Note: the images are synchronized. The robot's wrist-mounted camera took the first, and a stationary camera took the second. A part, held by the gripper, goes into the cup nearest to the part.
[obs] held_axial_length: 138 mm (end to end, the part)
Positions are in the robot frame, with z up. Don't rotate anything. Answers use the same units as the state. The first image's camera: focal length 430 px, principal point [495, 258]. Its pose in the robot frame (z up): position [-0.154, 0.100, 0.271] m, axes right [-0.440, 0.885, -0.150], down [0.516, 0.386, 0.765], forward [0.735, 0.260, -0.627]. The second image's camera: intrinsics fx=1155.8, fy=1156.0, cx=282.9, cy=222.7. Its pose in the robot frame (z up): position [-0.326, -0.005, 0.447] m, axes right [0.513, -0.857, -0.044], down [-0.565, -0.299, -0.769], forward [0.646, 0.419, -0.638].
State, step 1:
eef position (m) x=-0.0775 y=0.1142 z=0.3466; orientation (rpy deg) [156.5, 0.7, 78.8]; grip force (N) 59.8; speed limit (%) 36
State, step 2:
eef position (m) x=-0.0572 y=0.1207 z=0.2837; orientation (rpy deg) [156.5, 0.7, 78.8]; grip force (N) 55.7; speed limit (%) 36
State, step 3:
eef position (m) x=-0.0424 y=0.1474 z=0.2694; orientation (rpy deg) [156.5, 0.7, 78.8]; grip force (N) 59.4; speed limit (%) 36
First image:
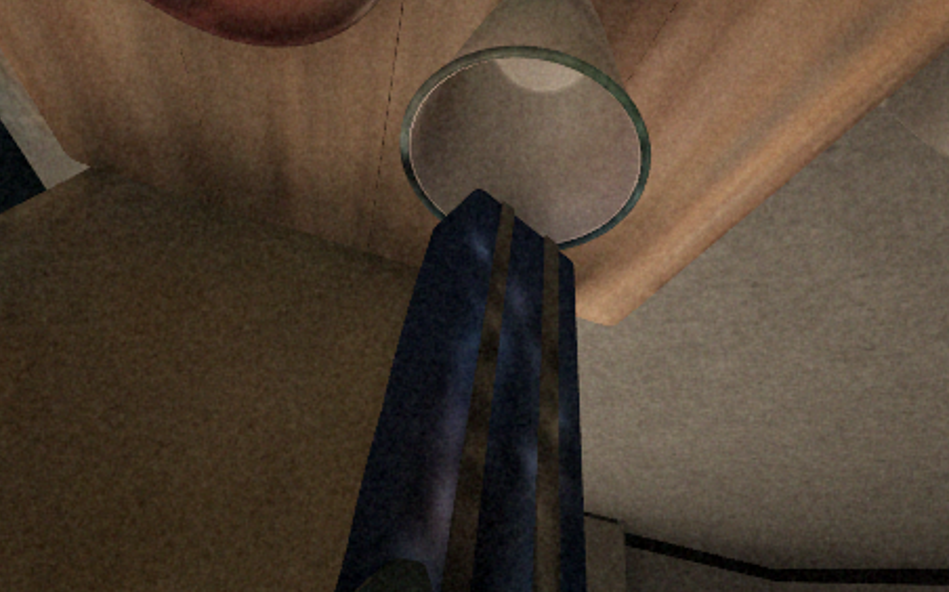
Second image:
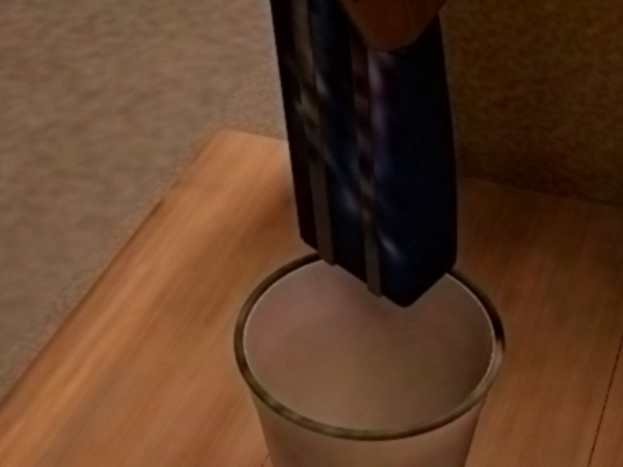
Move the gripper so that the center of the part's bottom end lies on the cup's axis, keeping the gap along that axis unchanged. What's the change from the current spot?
x=-0.0196 y=-0.0068 z=0.0000
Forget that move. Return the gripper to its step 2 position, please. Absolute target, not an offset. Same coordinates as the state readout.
x=-0.0572 y=0.1207 z=0.2837
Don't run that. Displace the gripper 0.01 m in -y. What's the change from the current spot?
x=0.0000 y=-0.0100 z=0.0000
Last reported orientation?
[156.5, 0.7, 78.8]
